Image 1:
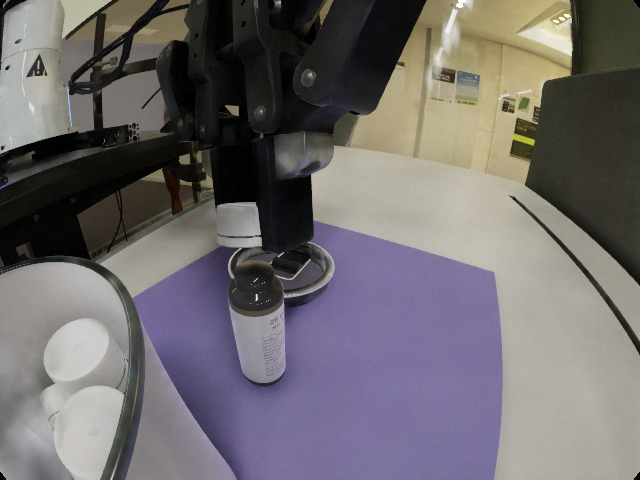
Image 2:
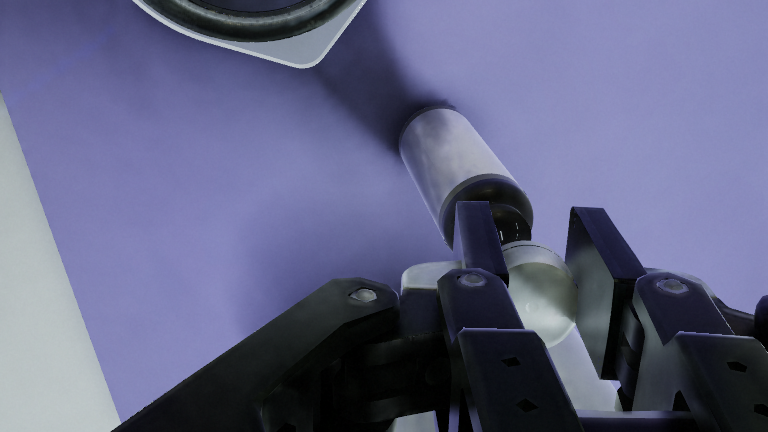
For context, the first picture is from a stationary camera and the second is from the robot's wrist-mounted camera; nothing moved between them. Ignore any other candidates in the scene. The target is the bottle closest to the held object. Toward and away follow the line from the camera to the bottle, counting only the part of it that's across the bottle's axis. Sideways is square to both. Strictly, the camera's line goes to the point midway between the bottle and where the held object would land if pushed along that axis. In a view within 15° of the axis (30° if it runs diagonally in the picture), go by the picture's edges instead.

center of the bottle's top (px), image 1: x=253, y=270
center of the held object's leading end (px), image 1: x=246, y=241
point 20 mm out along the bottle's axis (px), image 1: x=251, y=224
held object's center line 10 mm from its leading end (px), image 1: x=245, y=213
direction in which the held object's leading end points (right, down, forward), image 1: [-0.01, 0.98, 0.21]
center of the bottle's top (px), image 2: x=500, y=241
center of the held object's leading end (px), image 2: x=522, y=284
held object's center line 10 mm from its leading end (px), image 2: x=529, y=301
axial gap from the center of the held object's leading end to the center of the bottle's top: 15 mm
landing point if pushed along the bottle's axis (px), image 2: x=502, y=252
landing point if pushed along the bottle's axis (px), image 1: x=249, y=274

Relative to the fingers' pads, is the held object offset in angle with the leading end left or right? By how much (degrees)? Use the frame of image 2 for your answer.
0°

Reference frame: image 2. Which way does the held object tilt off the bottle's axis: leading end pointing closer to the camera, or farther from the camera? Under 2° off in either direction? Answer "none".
farther

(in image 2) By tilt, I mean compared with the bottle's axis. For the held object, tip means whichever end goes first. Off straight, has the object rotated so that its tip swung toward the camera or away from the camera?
Away from the camera

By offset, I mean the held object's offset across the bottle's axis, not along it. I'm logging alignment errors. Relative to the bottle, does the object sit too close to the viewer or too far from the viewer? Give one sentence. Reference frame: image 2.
It sits too far from the viewer.

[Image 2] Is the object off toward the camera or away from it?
away

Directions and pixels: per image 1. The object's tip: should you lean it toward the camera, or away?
away

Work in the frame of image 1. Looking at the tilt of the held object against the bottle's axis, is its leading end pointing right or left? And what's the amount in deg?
left, 1°
